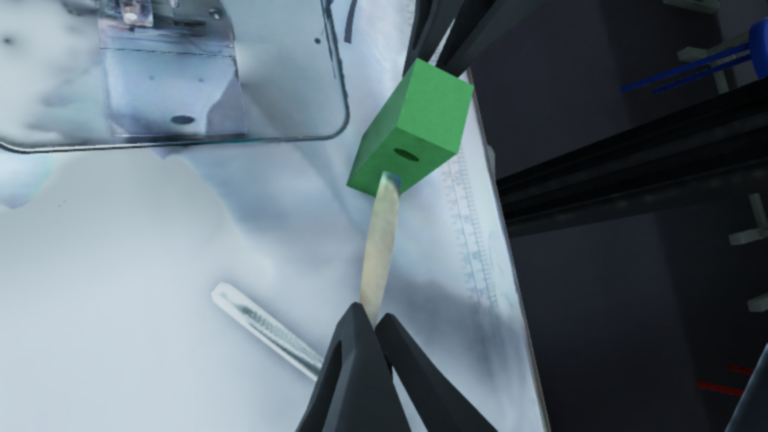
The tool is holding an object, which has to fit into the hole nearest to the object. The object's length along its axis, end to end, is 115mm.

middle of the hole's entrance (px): [406, 155]
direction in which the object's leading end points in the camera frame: [0.15, -0.85, 0.50]
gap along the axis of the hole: 10.1 mm
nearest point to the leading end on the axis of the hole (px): [401, 174]
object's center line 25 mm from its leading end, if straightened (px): [377, 225]
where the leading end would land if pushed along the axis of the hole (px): [397, 157]
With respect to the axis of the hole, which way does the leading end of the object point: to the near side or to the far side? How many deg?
far side, 12°
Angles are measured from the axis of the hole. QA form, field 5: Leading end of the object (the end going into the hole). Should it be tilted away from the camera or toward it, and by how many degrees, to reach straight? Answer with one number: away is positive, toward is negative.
-12°
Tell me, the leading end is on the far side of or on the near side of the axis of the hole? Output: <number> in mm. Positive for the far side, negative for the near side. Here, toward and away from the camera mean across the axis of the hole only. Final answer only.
4.5
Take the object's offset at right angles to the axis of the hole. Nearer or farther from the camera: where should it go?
nearer
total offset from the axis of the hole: 5.8 mm
